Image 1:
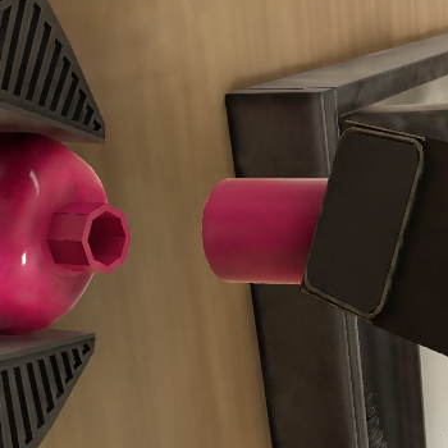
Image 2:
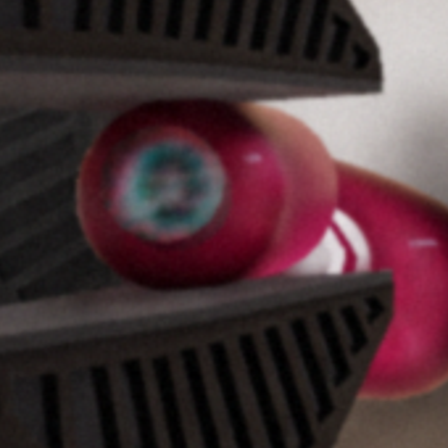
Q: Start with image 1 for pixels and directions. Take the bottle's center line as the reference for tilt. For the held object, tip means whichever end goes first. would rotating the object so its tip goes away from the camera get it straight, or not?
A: yes
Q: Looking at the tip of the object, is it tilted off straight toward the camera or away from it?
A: Toward
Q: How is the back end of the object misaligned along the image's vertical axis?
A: Tilted up
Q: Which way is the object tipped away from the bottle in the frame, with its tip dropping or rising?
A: dropping
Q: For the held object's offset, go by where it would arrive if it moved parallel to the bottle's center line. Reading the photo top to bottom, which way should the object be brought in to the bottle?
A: Toward the bottom
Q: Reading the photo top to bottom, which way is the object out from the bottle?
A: Toward the top
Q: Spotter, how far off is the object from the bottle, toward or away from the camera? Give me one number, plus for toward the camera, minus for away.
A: +6 mm
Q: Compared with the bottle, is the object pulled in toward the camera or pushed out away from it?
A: Pulled in
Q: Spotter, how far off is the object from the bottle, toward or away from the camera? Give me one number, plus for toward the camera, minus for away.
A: +6 mm
